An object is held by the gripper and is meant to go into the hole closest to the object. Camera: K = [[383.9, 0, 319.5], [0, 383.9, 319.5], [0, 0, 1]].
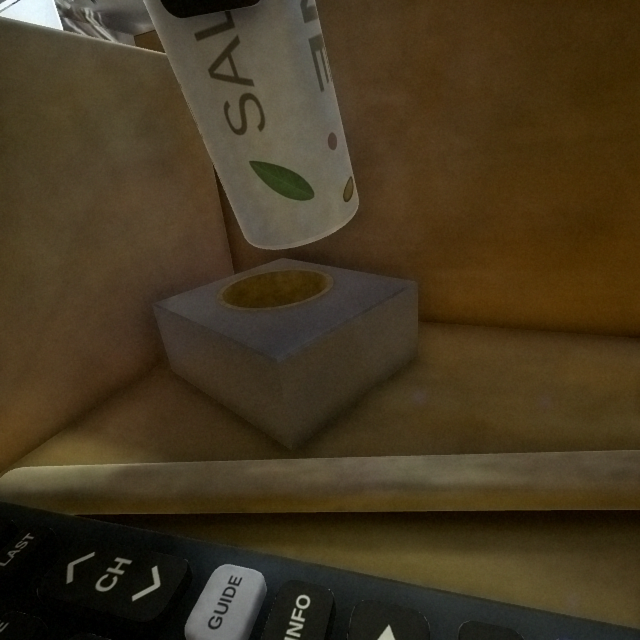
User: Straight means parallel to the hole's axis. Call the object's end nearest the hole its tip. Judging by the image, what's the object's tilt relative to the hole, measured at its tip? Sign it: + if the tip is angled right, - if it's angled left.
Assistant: 11.1°
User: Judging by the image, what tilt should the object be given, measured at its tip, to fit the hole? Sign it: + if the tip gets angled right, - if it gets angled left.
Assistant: -11.1°
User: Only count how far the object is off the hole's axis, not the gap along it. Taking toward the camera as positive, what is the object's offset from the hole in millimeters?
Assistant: 8.8 mm
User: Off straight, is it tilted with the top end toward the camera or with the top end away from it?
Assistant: Top toward
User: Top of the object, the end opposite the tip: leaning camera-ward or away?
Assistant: Camera-ward
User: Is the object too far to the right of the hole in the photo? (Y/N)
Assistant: Y
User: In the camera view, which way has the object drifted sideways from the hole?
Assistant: To the right
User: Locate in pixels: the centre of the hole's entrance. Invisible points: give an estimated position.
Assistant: [275, 286]
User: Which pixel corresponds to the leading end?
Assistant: [302, 220]
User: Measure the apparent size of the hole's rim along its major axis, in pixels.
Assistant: 107
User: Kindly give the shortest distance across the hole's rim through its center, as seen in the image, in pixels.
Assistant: 35
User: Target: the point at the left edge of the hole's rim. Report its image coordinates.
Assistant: [222, 294]
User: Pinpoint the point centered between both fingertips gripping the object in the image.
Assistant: [241, 13]
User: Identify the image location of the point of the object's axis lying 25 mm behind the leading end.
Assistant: [278, 145]
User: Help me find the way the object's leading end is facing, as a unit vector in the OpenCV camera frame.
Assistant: [0.27, 0.76, 0.60]
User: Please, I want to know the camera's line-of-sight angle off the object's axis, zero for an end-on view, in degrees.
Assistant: 67.9
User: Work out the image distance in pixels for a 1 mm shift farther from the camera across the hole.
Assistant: 0.8
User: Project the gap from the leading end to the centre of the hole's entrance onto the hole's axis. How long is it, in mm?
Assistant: 25.2 mm
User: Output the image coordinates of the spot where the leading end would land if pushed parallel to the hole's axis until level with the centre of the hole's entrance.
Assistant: [310, 289]
